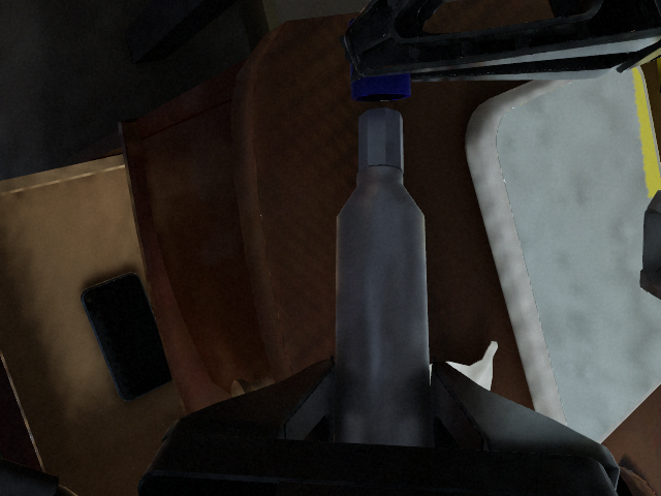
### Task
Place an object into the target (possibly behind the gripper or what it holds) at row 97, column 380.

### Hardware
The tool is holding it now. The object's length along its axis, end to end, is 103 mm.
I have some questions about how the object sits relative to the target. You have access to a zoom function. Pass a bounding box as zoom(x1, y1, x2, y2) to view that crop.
zoom(330, 60, 530, 260)
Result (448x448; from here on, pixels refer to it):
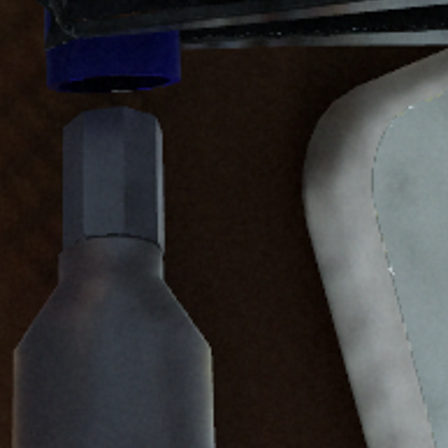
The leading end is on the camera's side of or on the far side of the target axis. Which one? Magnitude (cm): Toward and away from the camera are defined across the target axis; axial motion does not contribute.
Hard to tell from this view: somewhere between 0.10 cm to the far side and 1.10 cm to the far side. A closer look or another angle would help.
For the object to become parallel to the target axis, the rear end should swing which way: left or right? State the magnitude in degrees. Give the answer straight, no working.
right, 1°
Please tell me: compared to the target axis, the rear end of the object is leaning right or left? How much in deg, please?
left, 1°
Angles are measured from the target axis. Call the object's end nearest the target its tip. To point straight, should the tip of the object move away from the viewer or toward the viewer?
toward
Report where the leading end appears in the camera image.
[112, 130]
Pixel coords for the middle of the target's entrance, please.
[113, 83]
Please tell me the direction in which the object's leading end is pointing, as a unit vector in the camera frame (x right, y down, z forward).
[0.01, -0.97, 0.26]
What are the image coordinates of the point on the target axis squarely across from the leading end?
[114, 127]
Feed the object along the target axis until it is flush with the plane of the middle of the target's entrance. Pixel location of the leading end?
[111, 88]
